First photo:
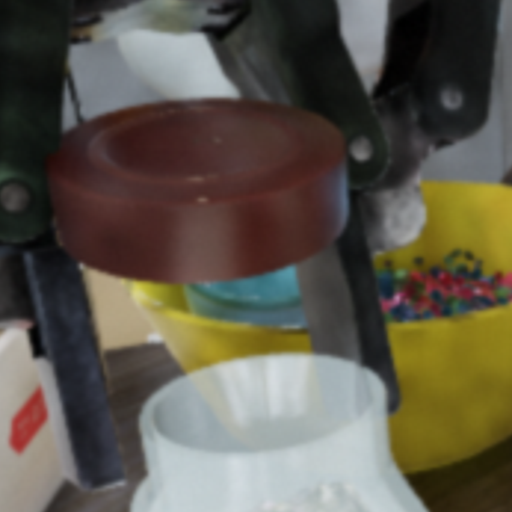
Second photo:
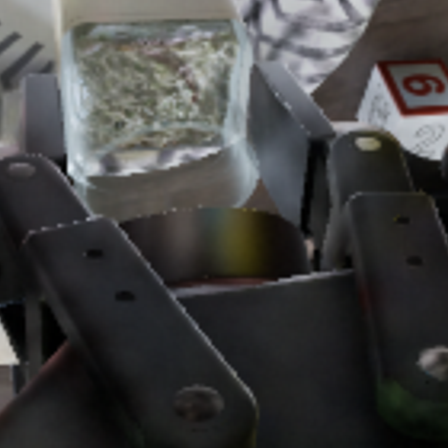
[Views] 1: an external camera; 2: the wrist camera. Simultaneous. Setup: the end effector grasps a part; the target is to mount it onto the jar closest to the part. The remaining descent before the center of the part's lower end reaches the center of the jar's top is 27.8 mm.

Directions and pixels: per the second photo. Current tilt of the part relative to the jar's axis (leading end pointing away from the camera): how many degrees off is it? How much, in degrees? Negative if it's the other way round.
-9
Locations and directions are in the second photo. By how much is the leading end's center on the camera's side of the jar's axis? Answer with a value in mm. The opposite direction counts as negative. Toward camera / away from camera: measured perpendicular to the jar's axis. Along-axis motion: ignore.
11
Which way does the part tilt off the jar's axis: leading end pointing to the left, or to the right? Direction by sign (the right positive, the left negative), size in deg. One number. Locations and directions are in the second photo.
3
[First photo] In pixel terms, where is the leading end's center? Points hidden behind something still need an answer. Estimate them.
(205, 218)
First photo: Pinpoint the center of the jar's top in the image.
(264, 401)
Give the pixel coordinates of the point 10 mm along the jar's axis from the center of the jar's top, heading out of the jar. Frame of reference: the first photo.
(256, 342)
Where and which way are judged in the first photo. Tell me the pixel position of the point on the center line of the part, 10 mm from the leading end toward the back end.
(199, 157)
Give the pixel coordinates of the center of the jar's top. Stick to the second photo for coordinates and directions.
(168, 185)
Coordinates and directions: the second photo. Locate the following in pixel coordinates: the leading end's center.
(181, 266)
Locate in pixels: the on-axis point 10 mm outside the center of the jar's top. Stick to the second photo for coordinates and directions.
(175, 223)
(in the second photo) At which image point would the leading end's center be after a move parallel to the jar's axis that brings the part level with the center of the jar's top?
(161, 152)
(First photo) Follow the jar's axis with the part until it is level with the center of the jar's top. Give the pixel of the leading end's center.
(227, 382)
